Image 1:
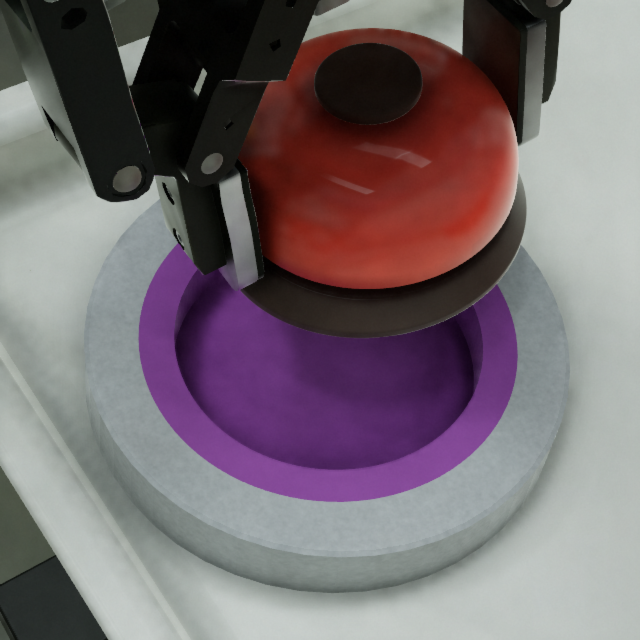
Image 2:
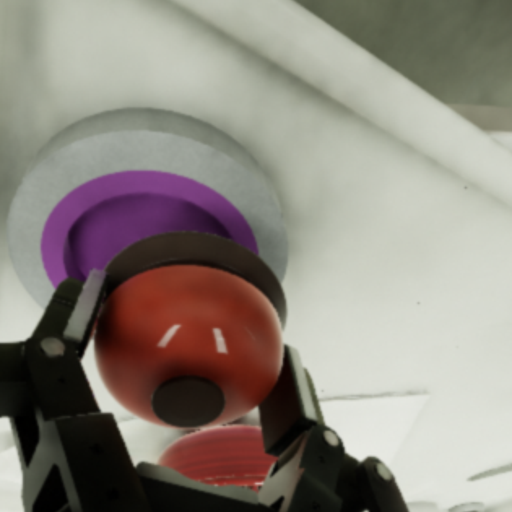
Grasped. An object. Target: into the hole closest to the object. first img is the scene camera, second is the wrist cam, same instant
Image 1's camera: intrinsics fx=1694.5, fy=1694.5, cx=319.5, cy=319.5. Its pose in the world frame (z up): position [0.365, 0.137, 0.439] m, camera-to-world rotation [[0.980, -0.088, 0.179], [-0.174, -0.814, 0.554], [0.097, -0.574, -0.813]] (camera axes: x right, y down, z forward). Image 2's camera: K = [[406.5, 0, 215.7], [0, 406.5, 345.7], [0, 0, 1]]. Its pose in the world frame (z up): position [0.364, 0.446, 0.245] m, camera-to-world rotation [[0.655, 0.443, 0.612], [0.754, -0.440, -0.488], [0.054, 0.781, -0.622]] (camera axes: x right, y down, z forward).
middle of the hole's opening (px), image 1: (329, 337)
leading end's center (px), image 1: (368, 215)
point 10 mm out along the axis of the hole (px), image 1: (334, 312)
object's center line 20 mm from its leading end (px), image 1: (367, 157)
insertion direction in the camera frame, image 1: [-0.10, 0.57, 0.81]
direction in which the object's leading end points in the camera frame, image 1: [0.04, 0.59, 0.81]
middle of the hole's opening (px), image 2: (153, 271)
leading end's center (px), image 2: (191, 314)
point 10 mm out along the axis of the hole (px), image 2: (152, 287)
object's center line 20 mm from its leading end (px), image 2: (188, 351)
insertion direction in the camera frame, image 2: [-0.05, -0.78, 0.62]
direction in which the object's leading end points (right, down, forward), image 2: [0.00, -0.70, 0.72]
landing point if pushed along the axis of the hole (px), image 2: (190, 265)
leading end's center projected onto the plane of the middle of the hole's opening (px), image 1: (354, 288)
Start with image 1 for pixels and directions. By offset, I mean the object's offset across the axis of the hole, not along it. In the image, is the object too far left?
No
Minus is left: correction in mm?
-4 mm
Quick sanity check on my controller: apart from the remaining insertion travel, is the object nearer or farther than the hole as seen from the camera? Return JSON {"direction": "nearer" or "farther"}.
{"direction": "farther"}
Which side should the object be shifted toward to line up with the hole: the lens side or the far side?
the lens side
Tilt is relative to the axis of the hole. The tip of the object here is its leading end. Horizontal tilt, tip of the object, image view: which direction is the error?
Right
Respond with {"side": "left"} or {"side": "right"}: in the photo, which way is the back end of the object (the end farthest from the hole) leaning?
{"side": "left"}
